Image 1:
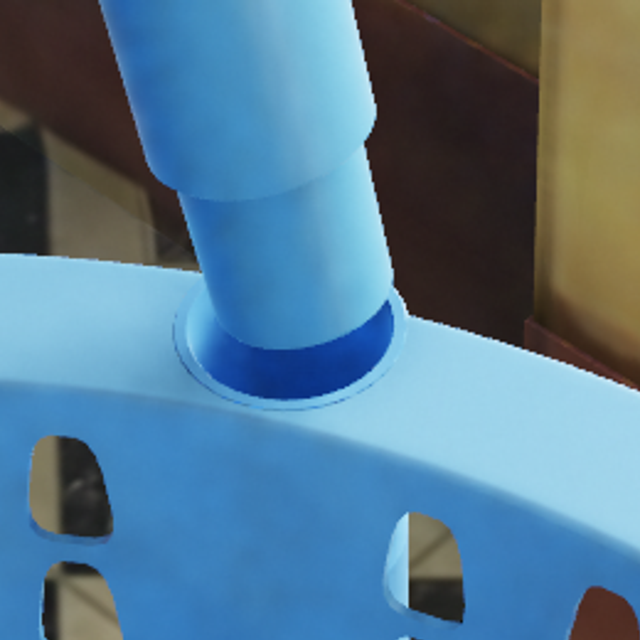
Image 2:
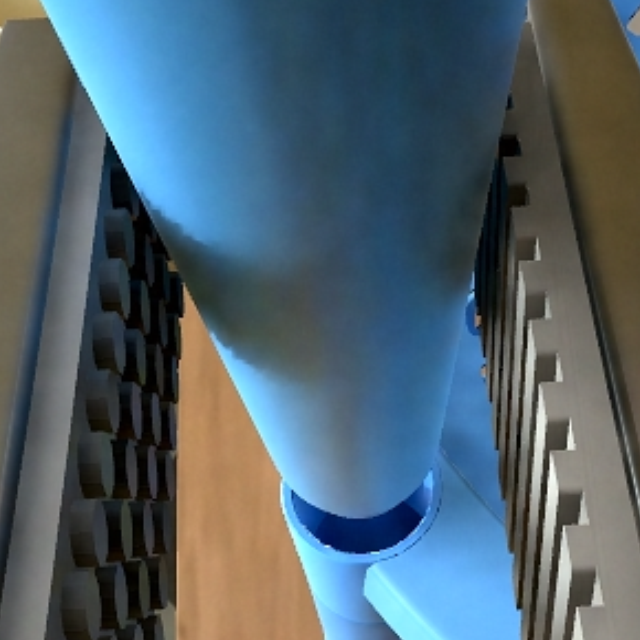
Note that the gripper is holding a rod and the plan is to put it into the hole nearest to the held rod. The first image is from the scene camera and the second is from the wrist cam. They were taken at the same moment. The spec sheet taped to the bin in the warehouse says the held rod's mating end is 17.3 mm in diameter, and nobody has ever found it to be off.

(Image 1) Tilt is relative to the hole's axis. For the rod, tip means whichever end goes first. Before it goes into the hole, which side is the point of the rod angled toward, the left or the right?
It's angled toward the right.
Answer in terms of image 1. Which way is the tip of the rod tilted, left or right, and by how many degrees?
Right, 10 degrees
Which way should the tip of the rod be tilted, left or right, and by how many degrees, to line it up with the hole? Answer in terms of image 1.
Left, 10 degrees
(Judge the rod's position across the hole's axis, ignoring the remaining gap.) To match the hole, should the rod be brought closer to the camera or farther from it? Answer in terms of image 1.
Farther
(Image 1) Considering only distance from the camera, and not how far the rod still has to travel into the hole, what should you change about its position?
Move it farther from the camera
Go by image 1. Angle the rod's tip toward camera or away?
away
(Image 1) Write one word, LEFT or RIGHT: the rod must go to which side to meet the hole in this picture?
LEFT
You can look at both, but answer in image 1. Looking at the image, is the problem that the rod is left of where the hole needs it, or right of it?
It's right of it.
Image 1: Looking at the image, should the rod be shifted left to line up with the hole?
Yes
